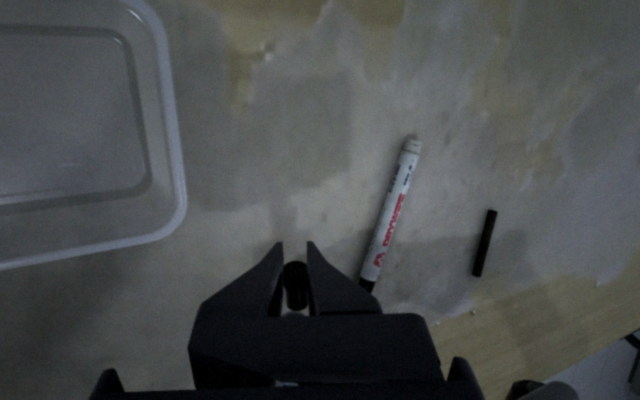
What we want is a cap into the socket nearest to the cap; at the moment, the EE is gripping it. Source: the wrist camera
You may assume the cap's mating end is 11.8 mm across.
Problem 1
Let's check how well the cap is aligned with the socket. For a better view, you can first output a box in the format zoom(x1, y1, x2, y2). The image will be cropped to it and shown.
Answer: zoom(240, 240, 360, 360)
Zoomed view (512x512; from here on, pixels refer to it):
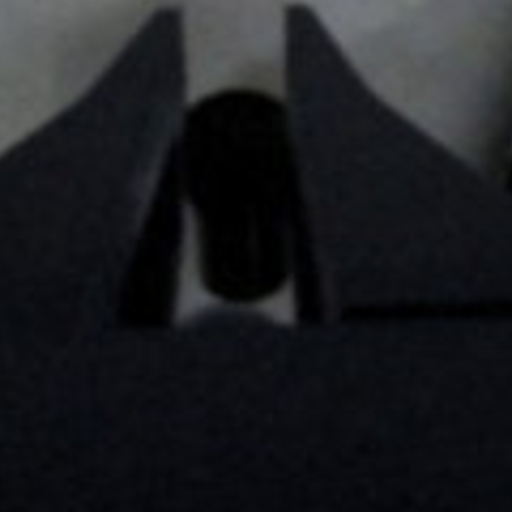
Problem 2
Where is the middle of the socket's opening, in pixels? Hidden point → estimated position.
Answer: (233, 332)
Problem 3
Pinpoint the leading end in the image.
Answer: (244, 271)
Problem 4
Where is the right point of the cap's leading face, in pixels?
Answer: (292, 273)
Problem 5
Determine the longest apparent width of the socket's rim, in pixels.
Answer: 95
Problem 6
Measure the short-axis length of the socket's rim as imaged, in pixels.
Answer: 53
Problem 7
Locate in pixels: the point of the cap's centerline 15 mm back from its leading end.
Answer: (239, 178)
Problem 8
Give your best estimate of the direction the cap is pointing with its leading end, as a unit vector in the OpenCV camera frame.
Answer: [0.01, 0.88, 0.48]
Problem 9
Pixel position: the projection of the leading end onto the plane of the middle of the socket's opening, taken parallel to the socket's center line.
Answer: (234, 340)
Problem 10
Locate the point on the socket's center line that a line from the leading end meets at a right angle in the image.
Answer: (243, 264)
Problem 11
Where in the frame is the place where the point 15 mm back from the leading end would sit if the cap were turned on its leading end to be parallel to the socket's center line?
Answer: (260, 163)
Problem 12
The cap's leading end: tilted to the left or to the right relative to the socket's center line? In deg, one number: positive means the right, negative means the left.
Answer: +8
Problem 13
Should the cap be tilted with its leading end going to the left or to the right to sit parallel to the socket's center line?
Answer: left
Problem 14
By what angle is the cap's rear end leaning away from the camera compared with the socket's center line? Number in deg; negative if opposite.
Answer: -14
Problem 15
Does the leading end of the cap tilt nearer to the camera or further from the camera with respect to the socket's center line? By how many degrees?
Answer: 14 deg further
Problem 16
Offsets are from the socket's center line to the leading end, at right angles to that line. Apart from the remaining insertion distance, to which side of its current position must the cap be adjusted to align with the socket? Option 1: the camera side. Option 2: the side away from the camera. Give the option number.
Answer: 2
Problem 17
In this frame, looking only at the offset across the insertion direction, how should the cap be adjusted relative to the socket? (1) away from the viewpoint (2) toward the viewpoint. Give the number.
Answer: 1
